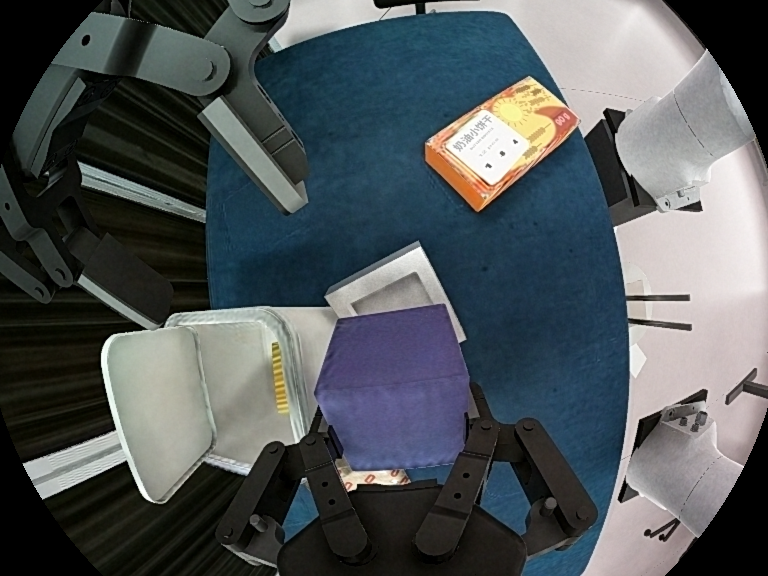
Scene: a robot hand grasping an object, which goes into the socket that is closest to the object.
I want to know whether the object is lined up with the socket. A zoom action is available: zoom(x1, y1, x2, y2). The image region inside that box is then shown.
zoom(270, 180, 570, 480)
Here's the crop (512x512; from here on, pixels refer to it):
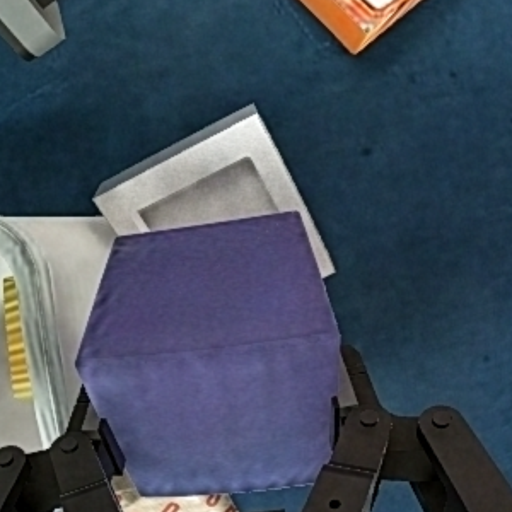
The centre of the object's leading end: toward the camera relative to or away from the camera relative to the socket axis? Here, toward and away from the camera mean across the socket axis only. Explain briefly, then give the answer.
Leading end at (220, 298), socket at (220, 240)
Gap along the axis ≈ 68.7 mm
Pushed straight in, it lands at (217, 221)
Its miss has a component of 19.2 px toward the camera
Scale that way ≈ 1.62 px/mm
Offset = 19.2 / 1.62 = 11.9 mm
Answer: toward
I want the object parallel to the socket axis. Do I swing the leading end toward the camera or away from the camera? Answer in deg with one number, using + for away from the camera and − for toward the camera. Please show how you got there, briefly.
If it were straight, the object would be seen about 37° from end-on
It's seen about 38° from end-on
Its tail end leans 38 - 37 = 1° away from the camera, so its leading end points toward the camera
Answer: 1
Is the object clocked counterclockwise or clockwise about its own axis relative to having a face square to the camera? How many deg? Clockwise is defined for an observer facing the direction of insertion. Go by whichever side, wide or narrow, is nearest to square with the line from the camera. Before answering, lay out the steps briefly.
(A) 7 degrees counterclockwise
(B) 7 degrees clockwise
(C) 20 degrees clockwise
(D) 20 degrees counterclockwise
Across its leading end, its midline runs from (137, 307) to (304, 286)
Square to the camera, that would run from (136, 299) to (304, 294)
So it's rolled about 7° counterclockwise
Answer: A
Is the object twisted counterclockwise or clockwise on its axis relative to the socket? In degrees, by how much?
clockwise, 19 degrees
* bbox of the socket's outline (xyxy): [129, 154, 305, 311]
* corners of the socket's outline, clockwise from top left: (129, 214), (249, 154), (305, 263), (196, 311)
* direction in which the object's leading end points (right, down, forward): [0.03, -0.40, 0.92]
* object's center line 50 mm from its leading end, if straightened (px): (223, 388)
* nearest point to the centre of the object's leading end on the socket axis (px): (224, 320)
